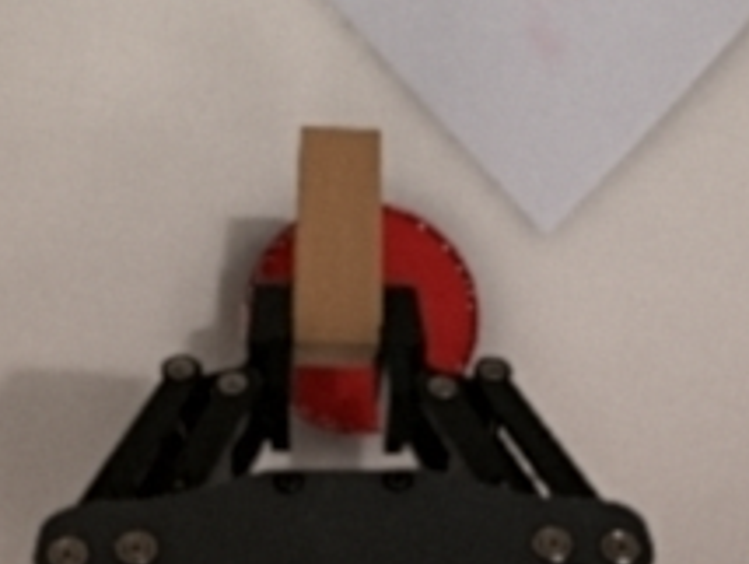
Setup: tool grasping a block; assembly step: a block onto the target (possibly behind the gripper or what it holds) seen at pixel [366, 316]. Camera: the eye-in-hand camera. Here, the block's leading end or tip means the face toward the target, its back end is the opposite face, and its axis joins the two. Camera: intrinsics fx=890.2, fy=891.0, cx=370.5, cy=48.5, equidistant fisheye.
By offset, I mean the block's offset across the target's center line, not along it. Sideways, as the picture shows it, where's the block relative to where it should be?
Too far left

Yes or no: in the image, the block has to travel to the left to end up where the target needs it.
No

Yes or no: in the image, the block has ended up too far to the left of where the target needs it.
Yes

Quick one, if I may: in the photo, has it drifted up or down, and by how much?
Up, 8 mm

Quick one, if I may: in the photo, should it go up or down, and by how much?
Down, 8 mm

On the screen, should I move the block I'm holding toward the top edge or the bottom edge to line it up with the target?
bottom

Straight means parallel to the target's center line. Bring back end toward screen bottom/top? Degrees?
Toward screen bottom, 8°

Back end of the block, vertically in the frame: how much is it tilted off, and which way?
8°, up

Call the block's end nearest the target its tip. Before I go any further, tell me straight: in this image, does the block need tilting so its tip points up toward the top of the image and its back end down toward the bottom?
Yes

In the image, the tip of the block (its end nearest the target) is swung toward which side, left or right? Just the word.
right

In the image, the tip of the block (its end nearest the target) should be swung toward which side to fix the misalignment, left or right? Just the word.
left
